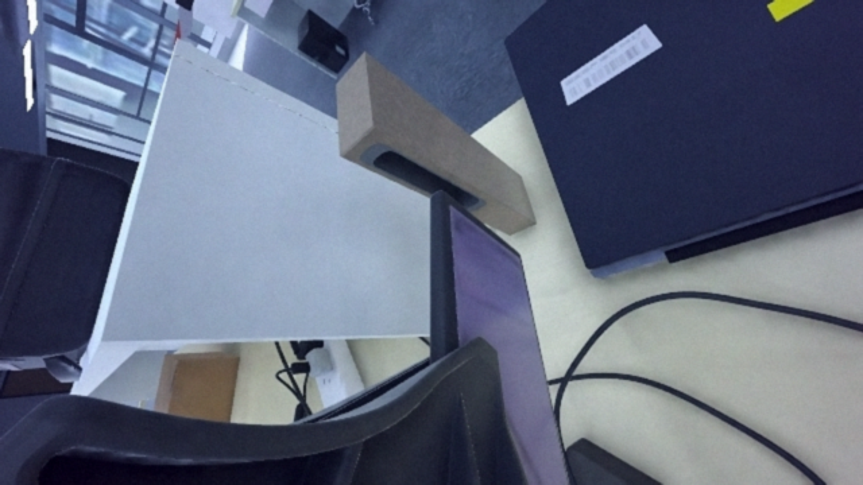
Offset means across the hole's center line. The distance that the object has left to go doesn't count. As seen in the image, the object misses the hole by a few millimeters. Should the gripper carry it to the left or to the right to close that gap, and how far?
To the left, 22.0 mm
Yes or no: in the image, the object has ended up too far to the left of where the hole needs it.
No
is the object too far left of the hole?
no
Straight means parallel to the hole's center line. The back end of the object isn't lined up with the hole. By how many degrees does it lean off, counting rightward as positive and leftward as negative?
-6°
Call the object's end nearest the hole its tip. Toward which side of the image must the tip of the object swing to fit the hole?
Left
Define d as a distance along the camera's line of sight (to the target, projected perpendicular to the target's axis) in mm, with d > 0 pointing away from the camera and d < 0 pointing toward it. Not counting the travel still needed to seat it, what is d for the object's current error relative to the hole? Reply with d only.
8.5
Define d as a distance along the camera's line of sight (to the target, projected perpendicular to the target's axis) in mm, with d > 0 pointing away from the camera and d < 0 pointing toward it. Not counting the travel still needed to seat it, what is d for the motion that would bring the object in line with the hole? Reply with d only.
-8.5
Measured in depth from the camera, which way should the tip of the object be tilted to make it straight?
Toward the camera
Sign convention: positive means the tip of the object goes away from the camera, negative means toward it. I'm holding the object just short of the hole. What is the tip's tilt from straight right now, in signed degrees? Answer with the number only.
15
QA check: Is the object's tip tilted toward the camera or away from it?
The tip is tilted 15° away from the camera.
